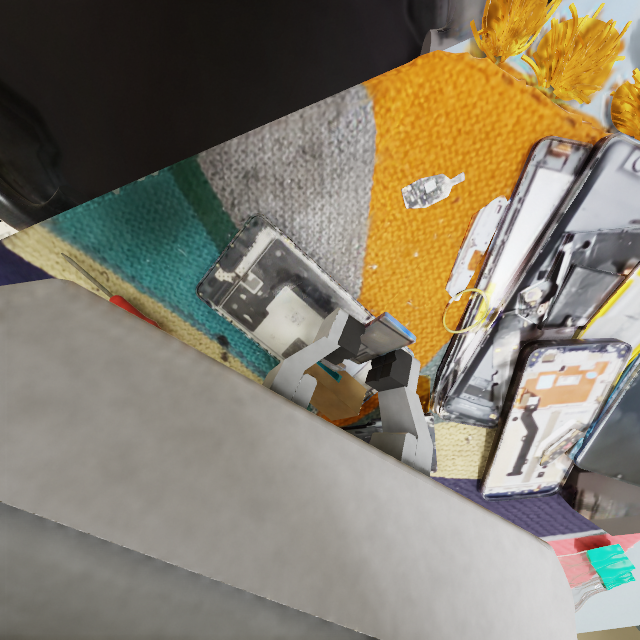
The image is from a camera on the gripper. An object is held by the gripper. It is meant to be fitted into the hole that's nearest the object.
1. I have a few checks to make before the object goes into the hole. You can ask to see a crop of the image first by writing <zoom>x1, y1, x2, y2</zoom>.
<zoom>280, 280, 410, 410</zoom>
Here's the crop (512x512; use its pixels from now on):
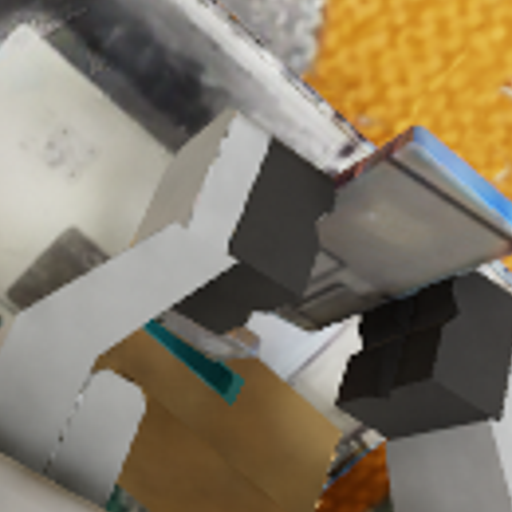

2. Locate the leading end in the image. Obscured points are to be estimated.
x=181, y=332

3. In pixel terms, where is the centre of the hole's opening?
x=188, y=350

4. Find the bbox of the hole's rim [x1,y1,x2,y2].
[140, 303, 234, 396]

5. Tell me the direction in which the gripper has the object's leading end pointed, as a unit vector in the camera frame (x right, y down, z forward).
[-0.44, 0.37, 0.82]

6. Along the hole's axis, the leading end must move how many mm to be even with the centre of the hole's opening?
4 mm

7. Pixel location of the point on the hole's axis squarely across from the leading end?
x=205, y=342

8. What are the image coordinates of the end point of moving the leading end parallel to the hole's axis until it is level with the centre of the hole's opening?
x=165, y=340

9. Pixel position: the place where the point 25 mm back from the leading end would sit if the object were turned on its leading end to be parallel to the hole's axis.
x=287, y=281

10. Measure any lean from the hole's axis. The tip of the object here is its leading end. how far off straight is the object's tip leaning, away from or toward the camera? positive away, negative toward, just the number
+9.5°

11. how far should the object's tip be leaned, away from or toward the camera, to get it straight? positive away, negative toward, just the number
-9.5°

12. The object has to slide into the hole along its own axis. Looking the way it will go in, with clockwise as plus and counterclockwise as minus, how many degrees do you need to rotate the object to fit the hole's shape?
+7.3°

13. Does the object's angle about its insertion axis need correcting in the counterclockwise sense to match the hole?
No.

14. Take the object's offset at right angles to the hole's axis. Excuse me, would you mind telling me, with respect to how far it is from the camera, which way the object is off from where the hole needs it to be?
Too near the camera
